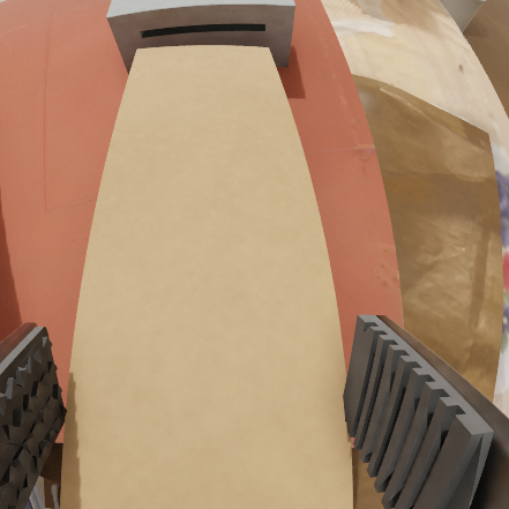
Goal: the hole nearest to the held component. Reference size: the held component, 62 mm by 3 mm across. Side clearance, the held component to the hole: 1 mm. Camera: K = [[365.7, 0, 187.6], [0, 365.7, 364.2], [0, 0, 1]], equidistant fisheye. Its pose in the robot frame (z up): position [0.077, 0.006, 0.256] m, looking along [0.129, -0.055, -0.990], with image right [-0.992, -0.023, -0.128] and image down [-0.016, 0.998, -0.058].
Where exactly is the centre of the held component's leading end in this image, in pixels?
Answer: (202, 47)
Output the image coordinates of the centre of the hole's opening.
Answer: (202, 28)
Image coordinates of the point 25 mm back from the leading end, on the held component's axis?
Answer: (203, 68)
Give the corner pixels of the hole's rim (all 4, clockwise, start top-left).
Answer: (139, 31), (265, 24), (265, 31), (141, 38)
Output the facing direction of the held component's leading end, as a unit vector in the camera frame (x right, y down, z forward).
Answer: [0.02, -0.96, 0.30]
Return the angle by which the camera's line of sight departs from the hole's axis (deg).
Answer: 34°
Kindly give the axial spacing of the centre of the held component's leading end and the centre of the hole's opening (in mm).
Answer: 22 mm
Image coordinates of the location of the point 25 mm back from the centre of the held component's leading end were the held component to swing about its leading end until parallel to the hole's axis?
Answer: (202, 79)
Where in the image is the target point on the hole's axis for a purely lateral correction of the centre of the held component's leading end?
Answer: (202, 52)
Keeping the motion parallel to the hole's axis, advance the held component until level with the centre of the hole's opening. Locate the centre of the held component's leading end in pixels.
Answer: (202, 24)
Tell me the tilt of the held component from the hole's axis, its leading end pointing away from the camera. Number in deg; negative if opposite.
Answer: +14
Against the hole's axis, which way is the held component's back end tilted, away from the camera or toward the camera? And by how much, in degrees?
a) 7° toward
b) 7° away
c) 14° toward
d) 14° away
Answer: c
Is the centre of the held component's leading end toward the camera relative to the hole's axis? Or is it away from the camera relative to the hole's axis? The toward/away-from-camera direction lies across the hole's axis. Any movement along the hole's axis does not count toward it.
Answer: toward
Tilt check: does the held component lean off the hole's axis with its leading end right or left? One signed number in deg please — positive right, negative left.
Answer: -1
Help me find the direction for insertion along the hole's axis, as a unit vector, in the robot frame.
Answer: [0.00, -1.00, 0.00]
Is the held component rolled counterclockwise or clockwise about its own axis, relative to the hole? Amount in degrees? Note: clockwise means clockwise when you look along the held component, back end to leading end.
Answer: clockwise, 4°
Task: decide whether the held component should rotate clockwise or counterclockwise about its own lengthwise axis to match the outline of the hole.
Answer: counterclockwise
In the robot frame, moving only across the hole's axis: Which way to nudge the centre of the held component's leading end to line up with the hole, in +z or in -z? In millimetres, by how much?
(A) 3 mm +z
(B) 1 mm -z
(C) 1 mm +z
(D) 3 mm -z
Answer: D
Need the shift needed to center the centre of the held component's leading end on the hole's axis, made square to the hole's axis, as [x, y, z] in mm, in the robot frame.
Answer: [0.5, 0.0, -2.8]
